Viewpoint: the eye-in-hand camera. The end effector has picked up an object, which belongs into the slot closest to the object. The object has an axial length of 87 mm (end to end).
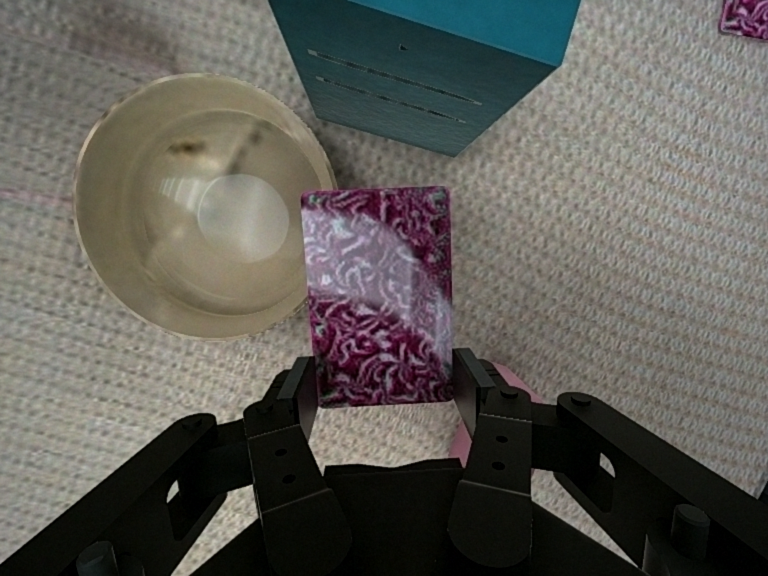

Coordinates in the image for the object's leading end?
(375, 188)

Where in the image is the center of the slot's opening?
(396, 78)

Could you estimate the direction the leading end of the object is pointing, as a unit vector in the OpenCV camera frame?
[-0.05, -0.99, -0.14]

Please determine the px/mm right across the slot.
2.8

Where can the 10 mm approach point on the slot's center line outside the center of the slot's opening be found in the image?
(389, 106)

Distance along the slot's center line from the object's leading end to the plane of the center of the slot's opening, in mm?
39.8 mm

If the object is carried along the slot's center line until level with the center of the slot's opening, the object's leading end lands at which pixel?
(402, 80)

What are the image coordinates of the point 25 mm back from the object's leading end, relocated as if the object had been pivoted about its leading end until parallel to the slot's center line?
(359, 252)

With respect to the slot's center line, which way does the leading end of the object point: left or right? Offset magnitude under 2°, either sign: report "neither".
Left

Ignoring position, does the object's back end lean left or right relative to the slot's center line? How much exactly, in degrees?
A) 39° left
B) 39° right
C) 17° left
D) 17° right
D
